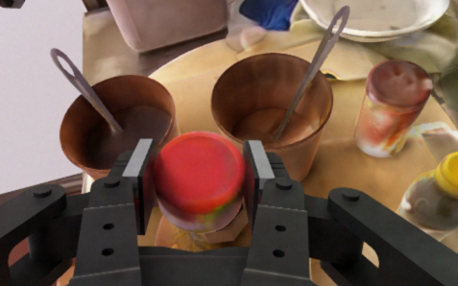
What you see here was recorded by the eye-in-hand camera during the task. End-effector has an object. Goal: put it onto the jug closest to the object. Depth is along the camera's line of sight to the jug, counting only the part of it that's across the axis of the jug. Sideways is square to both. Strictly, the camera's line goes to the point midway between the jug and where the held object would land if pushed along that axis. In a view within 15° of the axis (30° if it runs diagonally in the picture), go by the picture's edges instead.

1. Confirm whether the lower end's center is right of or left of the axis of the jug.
Left
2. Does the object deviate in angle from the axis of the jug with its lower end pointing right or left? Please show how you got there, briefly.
Lower end at (200, 193)
20 mm back along its center line: (200, 169)
If it were straight, that would be at (191, 171)
The difference has a component of 9.4 px right
At about 2.66 px/mm, that's 9.4 / 2.66 = 3.5 mm
Its top leans asin(3.5 / 20) = 10° that way, so its lower end points left
Answer: Left
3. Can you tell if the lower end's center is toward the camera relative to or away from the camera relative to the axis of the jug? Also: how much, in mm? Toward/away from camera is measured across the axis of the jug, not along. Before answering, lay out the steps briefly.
Lower end at (200, 193), jug at (214, 201)
Gap along the axis ≈ 18.3 mm
Pushed straight on, it lands at (207, 209)
Its miss has a component of 5.0 px toward the camera
Scale that way ≈ 2.01 px/mm
Offset = 5.0 / 2.01 = 2.5 mm
Answer: Toward, 2.5 mm
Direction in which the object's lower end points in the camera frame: [-0.03, 0.61, 0.79]
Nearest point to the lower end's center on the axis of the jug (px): (208, 184)
